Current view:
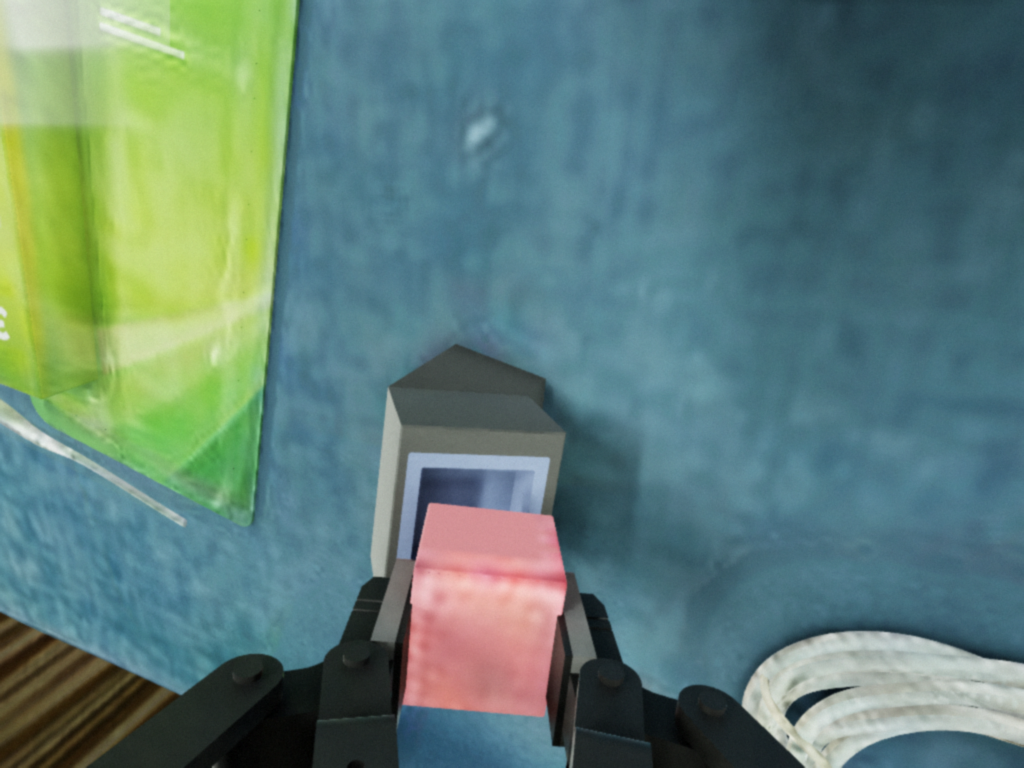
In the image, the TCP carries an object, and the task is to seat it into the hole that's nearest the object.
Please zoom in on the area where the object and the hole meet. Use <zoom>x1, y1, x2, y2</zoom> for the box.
<zoom>290, 400, 630, 740</zoom>
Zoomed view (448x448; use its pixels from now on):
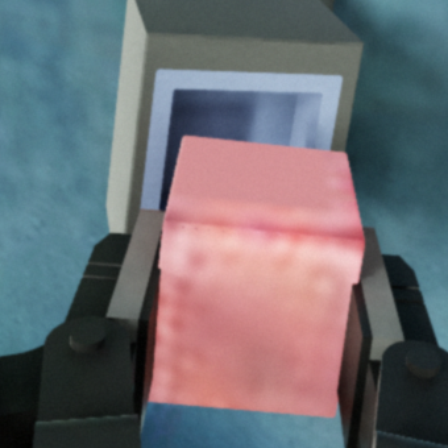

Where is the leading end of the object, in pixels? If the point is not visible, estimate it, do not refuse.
[255, 220]

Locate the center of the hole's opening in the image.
[239, 164]

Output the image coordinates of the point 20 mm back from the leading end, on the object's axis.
[253, 276]

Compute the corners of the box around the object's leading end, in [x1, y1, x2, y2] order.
[166, 134, 347, 301]

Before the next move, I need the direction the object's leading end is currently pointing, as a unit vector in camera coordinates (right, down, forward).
[-0.03, -0.25, 0.97]

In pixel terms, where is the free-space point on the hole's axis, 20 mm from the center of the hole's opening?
[260, 209]

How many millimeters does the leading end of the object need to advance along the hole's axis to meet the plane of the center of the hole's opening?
21 mm

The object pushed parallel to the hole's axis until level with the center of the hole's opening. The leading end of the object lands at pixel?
[234, 172]

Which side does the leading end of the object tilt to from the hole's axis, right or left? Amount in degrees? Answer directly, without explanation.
13 degrees right

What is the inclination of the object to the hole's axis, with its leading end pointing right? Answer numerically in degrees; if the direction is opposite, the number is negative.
+13

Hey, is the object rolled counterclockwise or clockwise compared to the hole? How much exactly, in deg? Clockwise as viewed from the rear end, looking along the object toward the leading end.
1 degree counterclockwise

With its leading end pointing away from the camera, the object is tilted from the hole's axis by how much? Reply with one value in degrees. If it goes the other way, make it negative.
+7

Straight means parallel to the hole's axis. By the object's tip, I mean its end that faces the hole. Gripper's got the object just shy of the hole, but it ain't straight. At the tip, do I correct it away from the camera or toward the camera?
Toward

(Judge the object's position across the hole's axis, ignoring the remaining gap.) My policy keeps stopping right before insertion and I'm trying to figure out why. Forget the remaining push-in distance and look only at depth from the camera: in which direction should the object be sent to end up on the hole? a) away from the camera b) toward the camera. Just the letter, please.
b

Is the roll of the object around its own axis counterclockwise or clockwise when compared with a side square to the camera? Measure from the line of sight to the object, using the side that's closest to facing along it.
Clockwise
